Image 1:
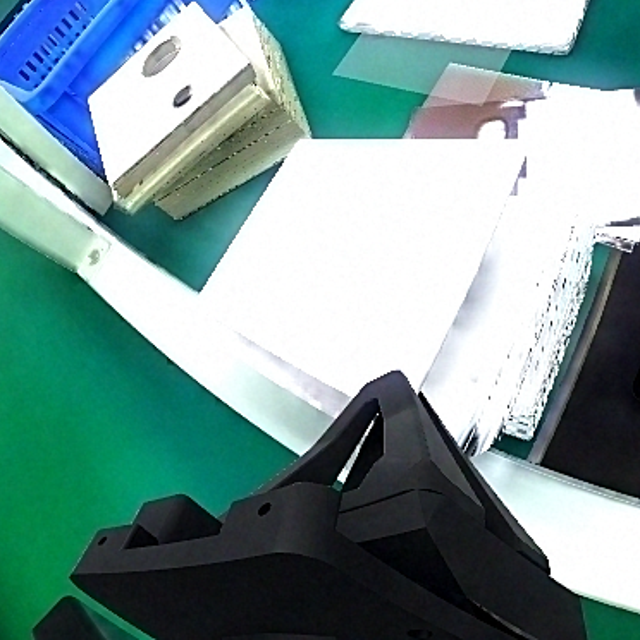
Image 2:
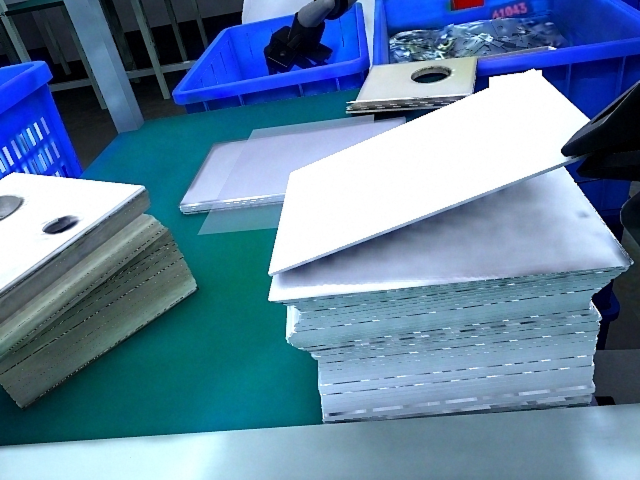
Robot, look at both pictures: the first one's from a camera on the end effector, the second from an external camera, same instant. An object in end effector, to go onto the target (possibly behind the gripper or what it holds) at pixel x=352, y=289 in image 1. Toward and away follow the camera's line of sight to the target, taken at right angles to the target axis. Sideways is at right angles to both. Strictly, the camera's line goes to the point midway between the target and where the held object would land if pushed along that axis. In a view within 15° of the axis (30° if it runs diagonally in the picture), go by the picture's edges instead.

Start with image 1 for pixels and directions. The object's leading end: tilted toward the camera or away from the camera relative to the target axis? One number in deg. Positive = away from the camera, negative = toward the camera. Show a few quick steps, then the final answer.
If it were straight, the object would be seen about 38° from end-on
It's seen about 54° from end-on
Its rear end leans 54 - 38 = 16° away from the camera, so its leading end points toward the camera
Answer: -16
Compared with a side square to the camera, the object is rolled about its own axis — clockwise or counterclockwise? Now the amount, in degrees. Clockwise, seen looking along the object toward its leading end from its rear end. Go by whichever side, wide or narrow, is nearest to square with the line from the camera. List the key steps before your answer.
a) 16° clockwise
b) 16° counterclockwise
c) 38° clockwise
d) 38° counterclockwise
Across its leading end, its midline runs from [271, 352] to [391, 142]
Square to the camera, that would run from [255, 337] to [412, 146]
So it's rolled about 16° counterclockwise
Answer: b
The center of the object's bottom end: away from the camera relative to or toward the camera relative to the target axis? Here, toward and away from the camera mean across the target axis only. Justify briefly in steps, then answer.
Image 1: leading end at [335, 242], target at [352, 289]
Image 2: leading end at [414, 164], target at [428, 215]
Let g be the gap along the axis, d the offset away from image 1's camera, and s the offset downward in image 1
s ≈ -11.2 mm
In image 1 it looks 18.4 mm out along the axis: 0.56 g + 0.83 d + 0.03 s = 18.4
In image 2 it looks 26.5 mm out along the axis: 0.85 g + 0.1 d - 0.52 s = 26.5
Solving: g = 23.5 mm, d = 6.7 mm
Answer: Away
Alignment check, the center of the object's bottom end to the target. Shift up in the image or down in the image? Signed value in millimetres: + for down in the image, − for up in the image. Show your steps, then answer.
Leading end at [335, 242], target at [352, 289]
Gap along the axis ≈ 23.6 mm
Pushed straight on, it lands at [358, 263]
Its miss has a component of 23.9 px up in the image
Scale that way ≈ 2.14 px/mm
Offset = 23.9 / 2.14 = 11.2 mm
Answer: 11.2
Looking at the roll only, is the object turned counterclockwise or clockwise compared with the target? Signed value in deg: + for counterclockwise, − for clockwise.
1
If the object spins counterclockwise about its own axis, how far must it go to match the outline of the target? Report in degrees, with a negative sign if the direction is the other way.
-1
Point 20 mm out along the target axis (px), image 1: [331, 273]
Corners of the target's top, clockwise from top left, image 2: [292, 183], [553, 148], [634, 265], [266, 302]
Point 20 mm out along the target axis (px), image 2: [425, 181]
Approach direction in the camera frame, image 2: [0.18, 0.82, 0.54]
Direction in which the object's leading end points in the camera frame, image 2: [0.43, 0.78, 0.46]
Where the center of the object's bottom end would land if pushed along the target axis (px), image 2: [418, 204]
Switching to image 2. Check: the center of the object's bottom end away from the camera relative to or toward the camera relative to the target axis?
Away
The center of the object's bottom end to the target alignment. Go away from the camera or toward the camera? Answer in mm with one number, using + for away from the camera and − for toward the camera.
-12.3
